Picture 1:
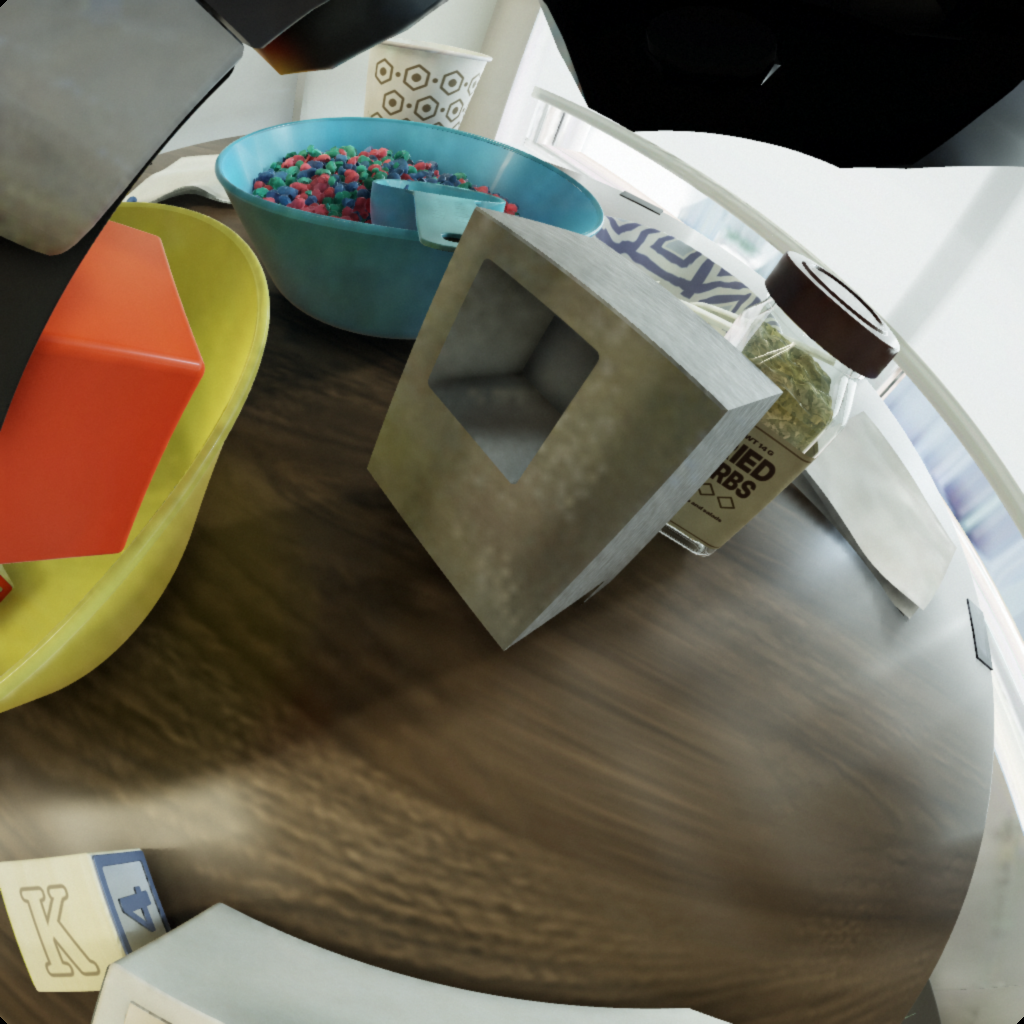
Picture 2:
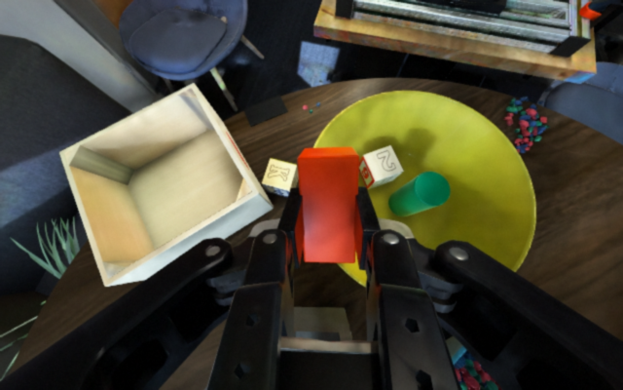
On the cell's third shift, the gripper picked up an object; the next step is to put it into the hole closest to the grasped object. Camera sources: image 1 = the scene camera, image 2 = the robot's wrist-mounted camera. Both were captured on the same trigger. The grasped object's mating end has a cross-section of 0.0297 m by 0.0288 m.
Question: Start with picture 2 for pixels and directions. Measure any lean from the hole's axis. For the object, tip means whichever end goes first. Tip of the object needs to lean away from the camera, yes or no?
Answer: No
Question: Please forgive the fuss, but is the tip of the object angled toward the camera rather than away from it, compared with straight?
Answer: No
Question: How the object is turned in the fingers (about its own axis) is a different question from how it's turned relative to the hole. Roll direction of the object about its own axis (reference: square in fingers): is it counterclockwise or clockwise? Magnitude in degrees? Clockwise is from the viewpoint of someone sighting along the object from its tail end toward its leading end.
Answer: Clockwise, 1°
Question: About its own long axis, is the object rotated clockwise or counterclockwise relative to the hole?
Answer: Clockwise
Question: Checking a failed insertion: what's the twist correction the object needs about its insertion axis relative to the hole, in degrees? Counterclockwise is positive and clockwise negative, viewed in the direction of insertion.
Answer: 4°
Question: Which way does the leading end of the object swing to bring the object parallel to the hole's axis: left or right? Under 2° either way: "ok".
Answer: ok
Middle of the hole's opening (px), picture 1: (499, 370)
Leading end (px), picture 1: (132, 389)
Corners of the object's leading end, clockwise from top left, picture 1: (163, 235), (213, 367), (125, 556), (87, 403)
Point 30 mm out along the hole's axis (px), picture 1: (356, 388)
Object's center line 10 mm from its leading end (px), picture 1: (61, 380)
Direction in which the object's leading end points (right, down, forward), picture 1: [0.40, -0.03, 0.91]
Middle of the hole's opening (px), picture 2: (316, 347)
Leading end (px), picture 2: (329, 248)
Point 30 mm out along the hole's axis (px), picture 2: (317, 297)
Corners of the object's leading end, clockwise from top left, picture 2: (308, 235), (350, 235), (355, 264), (303, 263)
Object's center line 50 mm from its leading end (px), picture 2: (328, 169)
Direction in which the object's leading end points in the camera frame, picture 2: [0.04, 0.93, 0.35]
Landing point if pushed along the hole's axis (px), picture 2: (329, 347)
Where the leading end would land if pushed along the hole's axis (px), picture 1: (475, 345)
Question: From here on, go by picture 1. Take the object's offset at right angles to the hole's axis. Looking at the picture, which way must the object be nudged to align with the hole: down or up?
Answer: Down
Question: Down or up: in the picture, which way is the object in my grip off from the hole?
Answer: up
